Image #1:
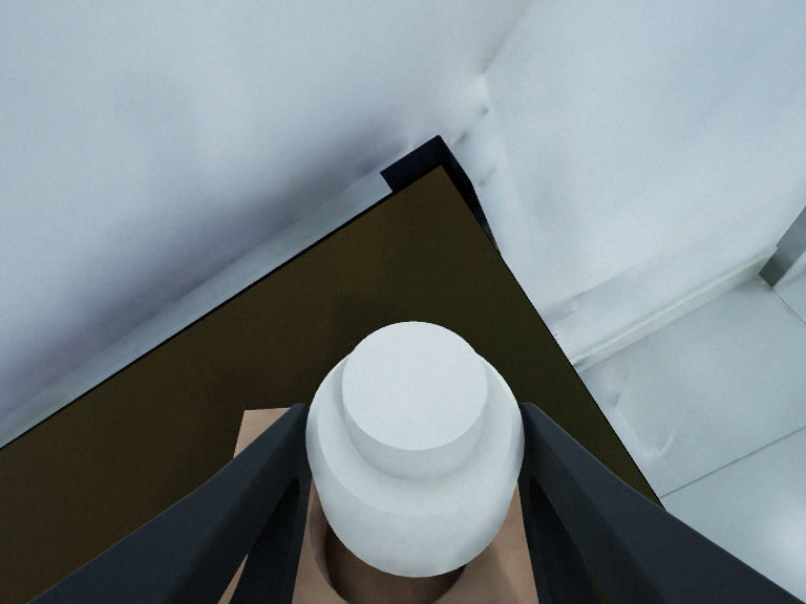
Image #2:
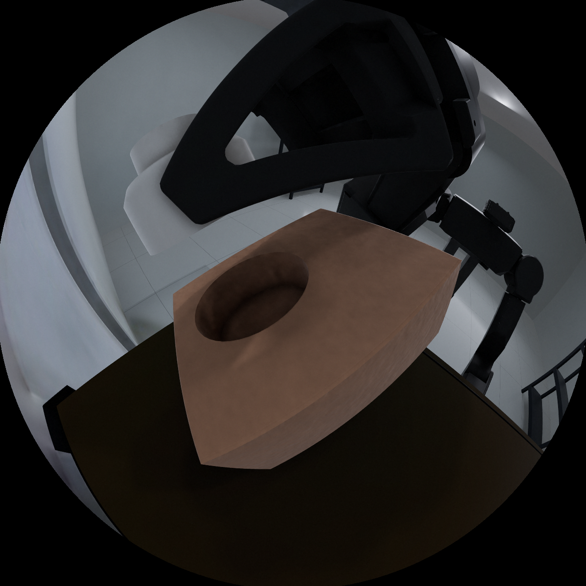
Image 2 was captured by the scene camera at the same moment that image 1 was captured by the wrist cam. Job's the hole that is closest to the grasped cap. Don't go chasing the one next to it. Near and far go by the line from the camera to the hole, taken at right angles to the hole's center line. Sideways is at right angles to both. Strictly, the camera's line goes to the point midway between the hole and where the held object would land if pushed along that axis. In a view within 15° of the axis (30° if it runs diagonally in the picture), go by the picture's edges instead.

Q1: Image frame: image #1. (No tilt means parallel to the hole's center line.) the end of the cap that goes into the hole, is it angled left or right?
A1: left

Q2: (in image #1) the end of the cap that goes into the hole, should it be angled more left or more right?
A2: right
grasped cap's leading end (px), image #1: (414, 461)
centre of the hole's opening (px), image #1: (392, 511)
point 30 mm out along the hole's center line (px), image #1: (379, 464)
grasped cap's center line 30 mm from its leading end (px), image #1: (413, 389)
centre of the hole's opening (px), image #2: (247, 289)
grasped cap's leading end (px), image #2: (206, 215)
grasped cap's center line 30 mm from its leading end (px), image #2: (170, 142)
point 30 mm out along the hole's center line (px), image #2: (209, 220)
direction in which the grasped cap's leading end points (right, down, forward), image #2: [0.32, 0.73, 0.60]
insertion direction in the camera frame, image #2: [0.29, 0.71, 0.65]
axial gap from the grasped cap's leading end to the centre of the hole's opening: 30 mm
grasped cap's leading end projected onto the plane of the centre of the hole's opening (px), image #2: (241, 280)
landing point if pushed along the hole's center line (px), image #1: (421, 510)

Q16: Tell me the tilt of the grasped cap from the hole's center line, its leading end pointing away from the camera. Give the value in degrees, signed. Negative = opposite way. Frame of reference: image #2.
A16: -3

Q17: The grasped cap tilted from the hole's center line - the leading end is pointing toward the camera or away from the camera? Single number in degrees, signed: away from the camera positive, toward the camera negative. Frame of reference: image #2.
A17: -3
